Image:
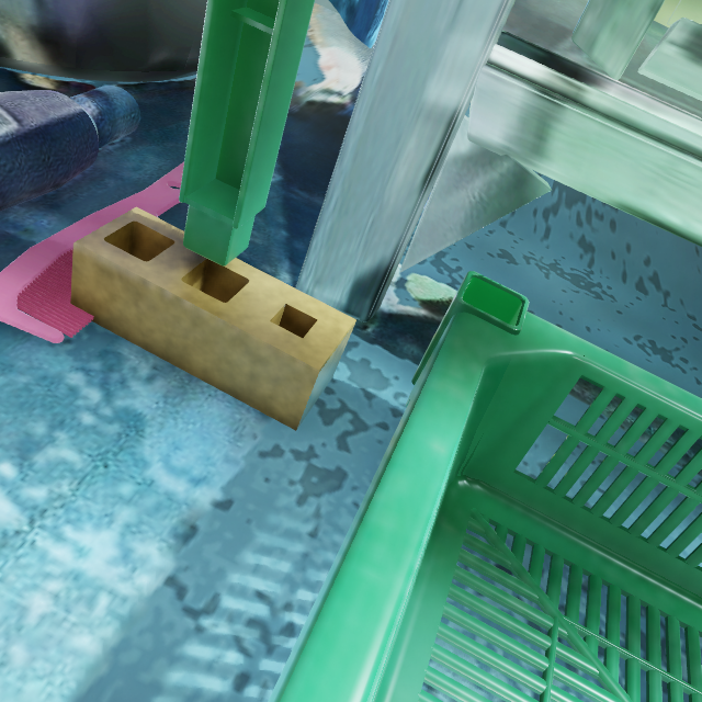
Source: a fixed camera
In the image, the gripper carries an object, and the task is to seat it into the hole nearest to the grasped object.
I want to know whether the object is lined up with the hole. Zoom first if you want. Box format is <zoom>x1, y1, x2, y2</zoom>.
<zoom>110, 100, 380, 370</zoom>
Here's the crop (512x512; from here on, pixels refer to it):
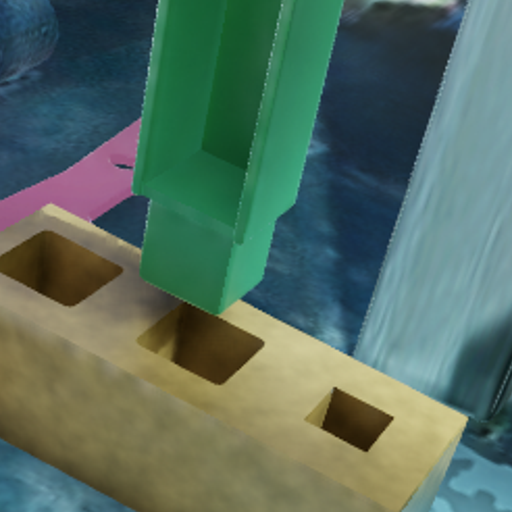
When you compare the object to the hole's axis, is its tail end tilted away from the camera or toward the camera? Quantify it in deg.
0 deg
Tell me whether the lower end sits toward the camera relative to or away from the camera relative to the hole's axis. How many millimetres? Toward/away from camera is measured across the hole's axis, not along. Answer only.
away, 10 mm
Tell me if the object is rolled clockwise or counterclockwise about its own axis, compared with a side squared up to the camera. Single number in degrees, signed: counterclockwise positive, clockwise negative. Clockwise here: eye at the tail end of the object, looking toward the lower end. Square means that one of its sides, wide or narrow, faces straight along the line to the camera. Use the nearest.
-25
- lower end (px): (200, 281)
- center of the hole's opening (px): (202, 342)
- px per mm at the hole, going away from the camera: 3.4
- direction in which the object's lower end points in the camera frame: [-0.29, 0.72, 0.63]
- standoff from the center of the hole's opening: 6 mm
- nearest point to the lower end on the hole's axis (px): (208, 315)
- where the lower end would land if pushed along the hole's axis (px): (195, 307)
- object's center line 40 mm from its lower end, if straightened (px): (245, 75)
